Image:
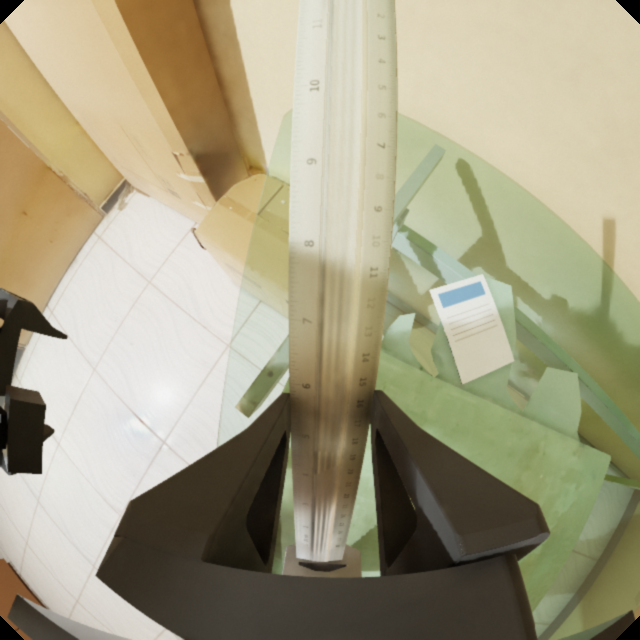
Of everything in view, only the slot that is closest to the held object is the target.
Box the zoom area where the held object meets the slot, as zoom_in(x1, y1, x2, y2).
zoom_in(230, 460, 370, 600)
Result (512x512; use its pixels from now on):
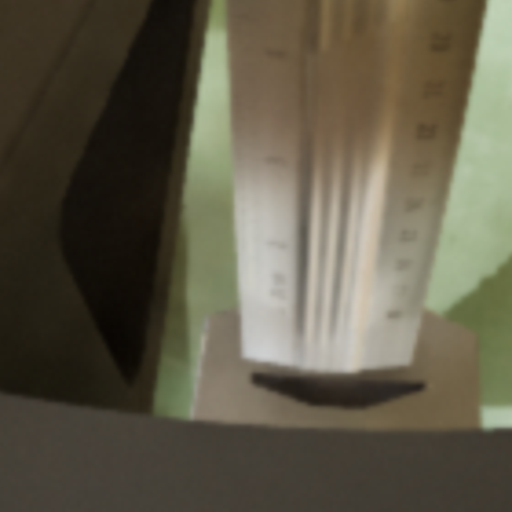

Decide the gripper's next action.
Tilt the held object's tail end 2° away from the camera, pivoting on its leading end. Shift the held object 3.1 mm right. Then guide it straight in.

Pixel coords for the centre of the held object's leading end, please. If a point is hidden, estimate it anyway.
(326, 365)

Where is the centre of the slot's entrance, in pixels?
(338, 393)

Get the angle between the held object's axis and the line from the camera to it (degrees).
23°

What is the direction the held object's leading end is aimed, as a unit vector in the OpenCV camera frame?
[-0.03, 0.93, 0.36]

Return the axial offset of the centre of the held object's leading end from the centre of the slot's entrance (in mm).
14.7 mm

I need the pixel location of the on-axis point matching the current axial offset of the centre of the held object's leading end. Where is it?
(343, 365)

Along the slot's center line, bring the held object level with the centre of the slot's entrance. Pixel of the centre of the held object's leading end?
(322, 393)
